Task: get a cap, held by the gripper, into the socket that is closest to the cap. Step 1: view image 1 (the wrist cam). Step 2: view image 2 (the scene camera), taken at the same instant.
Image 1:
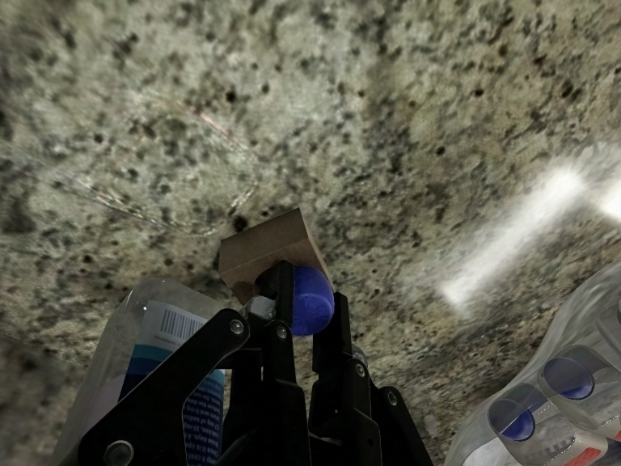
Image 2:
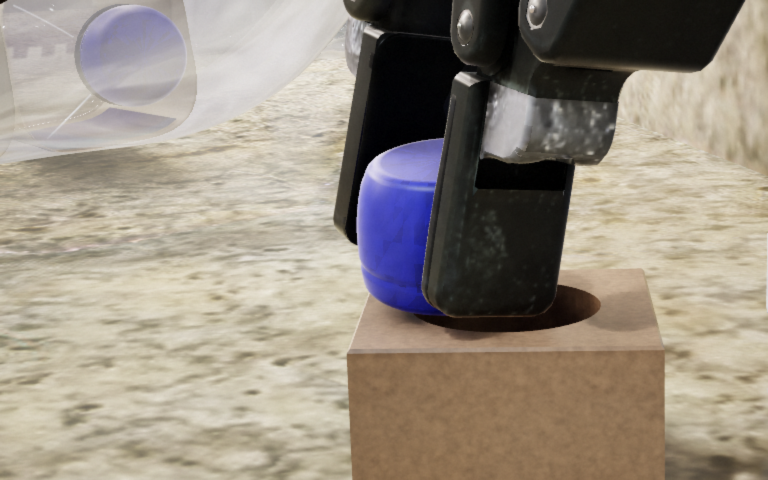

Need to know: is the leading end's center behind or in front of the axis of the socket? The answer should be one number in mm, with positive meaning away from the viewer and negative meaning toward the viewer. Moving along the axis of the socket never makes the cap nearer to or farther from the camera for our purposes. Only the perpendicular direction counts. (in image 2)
2.6

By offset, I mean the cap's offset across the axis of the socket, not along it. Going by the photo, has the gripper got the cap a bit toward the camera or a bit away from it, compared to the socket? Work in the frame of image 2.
A bit away from the camera, 2.6 mm.
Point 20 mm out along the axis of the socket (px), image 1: [287, 315]
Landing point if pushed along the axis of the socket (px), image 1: [299, 284]

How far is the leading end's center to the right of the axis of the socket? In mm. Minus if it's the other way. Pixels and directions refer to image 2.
-9.0

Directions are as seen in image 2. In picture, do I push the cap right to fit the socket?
Yes
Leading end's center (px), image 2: [452, 284]
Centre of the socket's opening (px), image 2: [505, 305]
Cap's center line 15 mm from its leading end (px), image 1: [304, 305]
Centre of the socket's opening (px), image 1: [282, 287]
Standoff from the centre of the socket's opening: 3.2 mm

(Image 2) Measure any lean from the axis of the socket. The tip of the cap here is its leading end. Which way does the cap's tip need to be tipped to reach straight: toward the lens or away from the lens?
Toward the lens, by 8.7°.

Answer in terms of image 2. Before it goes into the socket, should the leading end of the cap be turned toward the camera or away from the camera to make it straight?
toward

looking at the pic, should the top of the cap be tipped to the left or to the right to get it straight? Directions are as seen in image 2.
right

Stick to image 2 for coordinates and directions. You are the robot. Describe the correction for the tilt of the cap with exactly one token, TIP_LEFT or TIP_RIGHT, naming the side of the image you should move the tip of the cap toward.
TIP_LEFT
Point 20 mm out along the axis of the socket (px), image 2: [503, 190]
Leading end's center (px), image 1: [300, 288]
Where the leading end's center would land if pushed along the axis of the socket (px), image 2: [452, 302]

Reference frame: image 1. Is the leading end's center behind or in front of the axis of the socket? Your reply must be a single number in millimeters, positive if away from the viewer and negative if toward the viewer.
-0.1
